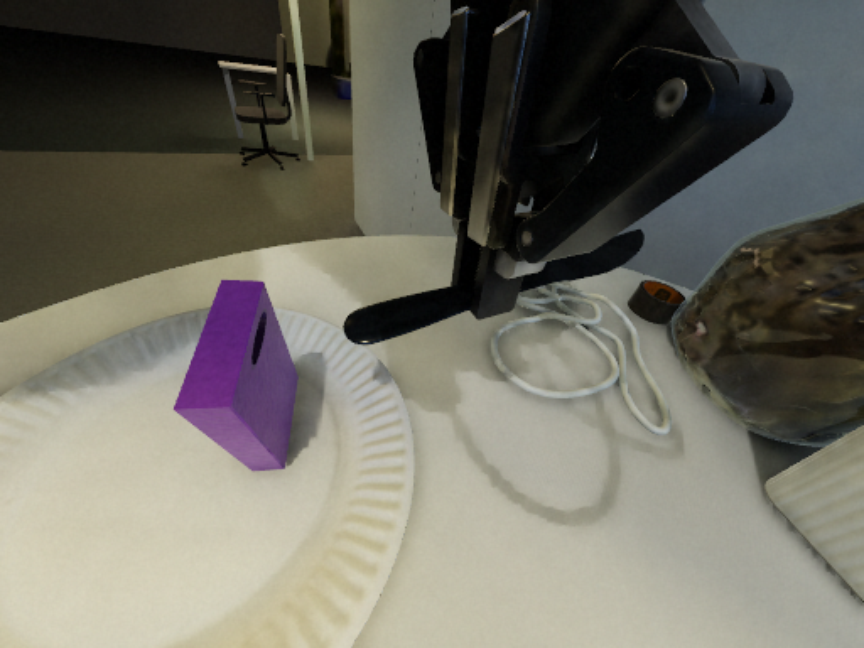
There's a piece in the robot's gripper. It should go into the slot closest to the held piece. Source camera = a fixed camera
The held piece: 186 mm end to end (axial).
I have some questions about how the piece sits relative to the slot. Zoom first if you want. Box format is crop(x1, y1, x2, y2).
crop(180, 160, 510, 490)
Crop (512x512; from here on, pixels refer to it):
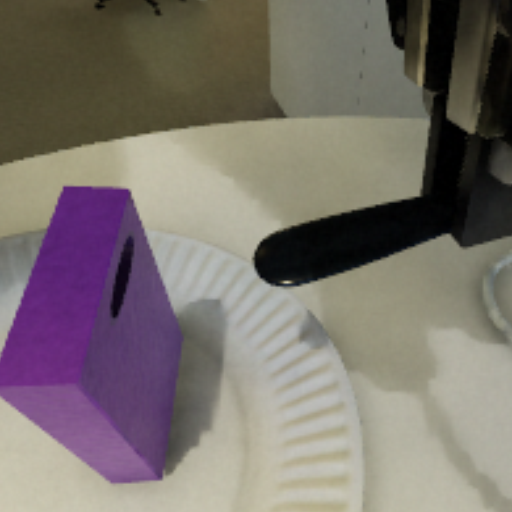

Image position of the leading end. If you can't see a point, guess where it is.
(254, 268)

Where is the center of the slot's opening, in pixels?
(123, 275)

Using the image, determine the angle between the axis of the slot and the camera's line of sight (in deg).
73°

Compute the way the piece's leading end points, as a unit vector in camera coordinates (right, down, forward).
[-0.91, 0.29, -0.29]

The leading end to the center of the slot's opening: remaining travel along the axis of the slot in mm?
32.9 mm

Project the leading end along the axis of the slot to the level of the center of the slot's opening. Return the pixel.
(124, 267)

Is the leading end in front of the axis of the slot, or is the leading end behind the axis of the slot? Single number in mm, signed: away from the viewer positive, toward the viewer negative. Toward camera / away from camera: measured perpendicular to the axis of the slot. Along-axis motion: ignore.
1.0

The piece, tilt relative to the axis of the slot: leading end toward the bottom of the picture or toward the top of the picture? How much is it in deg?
down, 18°

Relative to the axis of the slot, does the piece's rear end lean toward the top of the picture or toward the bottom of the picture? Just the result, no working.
up

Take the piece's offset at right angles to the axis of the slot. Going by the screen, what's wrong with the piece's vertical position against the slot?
It's high

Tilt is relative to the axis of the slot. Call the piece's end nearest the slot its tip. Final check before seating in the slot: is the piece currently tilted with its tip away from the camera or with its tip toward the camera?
It is tilted with its tip 6° toward the camera.

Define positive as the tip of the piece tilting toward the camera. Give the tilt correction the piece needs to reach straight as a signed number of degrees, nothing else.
-6
